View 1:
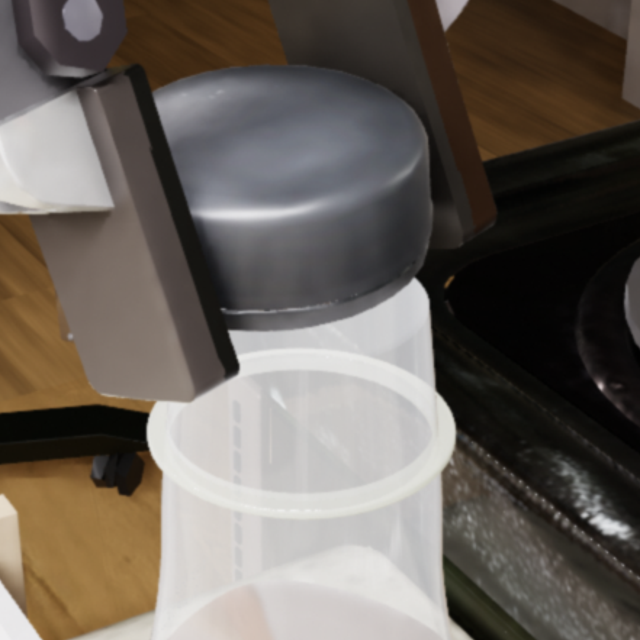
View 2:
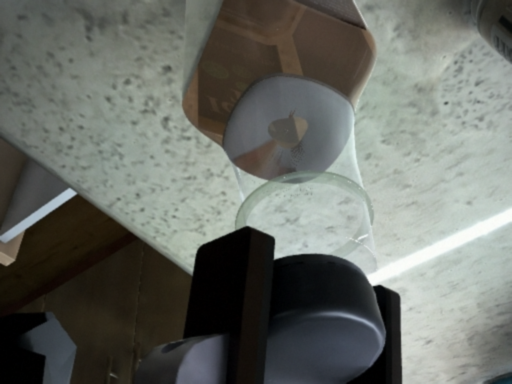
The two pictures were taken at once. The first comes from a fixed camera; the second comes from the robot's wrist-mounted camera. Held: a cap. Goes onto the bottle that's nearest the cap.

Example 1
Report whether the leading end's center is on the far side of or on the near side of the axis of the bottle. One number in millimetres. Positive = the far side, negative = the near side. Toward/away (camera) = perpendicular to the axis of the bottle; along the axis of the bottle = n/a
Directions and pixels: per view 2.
3.7

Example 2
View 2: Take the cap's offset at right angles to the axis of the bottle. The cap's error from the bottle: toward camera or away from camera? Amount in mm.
Away from camera, 3.7 mm.

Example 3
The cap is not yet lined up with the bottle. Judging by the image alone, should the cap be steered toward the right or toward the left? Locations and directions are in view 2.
Toward the right

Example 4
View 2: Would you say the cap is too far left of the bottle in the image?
Yes

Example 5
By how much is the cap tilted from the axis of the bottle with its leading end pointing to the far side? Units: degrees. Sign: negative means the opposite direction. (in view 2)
-1
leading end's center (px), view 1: [266, 244]
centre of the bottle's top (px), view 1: [301, 298]
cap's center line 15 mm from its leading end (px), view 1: [263, 137]
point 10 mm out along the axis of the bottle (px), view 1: [301, 225]
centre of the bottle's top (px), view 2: [318, 277]
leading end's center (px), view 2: [293, 303]
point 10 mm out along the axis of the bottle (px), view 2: [325, 310]
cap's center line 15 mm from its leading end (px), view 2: [307, 356]
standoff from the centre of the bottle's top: 3.9 mm
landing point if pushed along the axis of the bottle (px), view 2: [291, 291]
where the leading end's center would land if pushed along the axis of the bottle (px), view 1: [266, 272]
